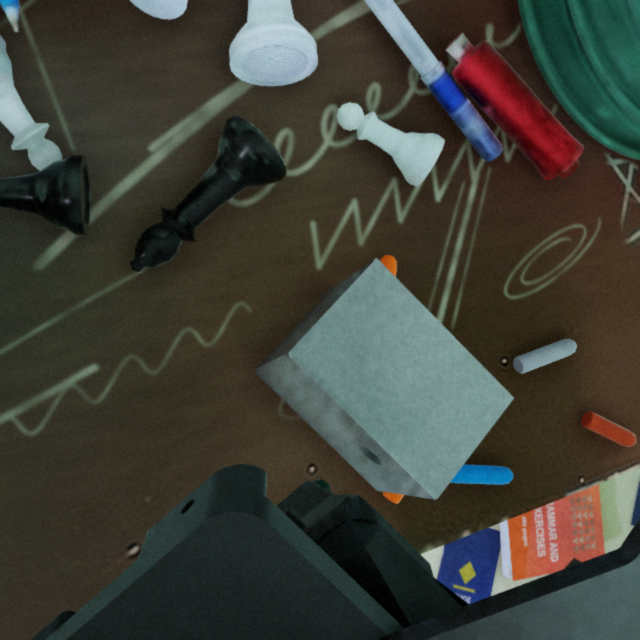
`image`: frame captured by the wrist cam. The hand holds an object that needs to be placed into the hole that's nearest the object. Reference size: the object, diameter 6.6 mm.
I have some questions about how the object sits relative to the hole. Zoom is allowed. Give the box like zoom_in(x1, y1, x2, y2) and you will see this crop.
zoom_in(310, 390, 420, 500)
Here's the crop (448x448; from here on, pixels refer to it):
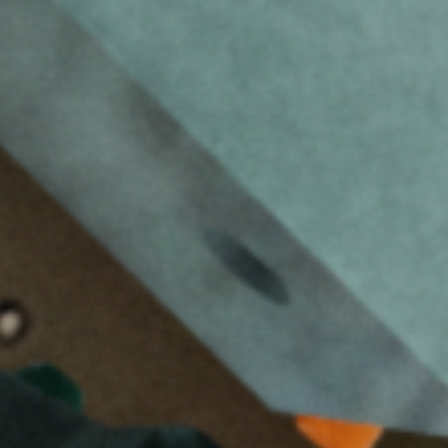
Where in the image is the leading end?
(62, 378)
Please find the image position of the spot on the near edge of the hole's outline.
(255, 255)
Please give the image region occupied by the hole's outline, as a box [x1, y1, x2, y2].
[199, 225, 292, 305]
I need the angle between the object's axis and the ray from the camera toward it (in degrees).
77
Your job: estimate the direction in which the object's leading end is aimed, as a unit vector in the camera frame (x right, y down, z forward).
[0.61, -0.69, 0.38]
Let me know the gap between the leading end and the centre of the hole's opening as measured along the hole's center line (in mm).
16
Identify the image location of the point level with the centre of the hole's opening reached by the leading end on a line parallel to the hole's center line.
(203, 210)
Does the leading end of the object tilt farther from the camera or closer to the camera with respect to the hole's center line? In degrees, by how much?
3° farther
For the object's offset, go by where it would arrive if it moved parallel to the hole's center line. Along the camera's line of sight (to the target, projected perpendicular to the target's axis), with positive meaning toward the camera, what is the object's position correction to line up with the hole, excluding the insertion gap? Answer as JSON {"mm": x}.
{"mm": -4}
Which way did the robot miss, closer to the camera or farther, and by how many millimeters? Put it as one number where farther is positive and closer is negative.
-4 mm
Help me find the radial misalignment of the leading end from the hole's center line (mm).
6
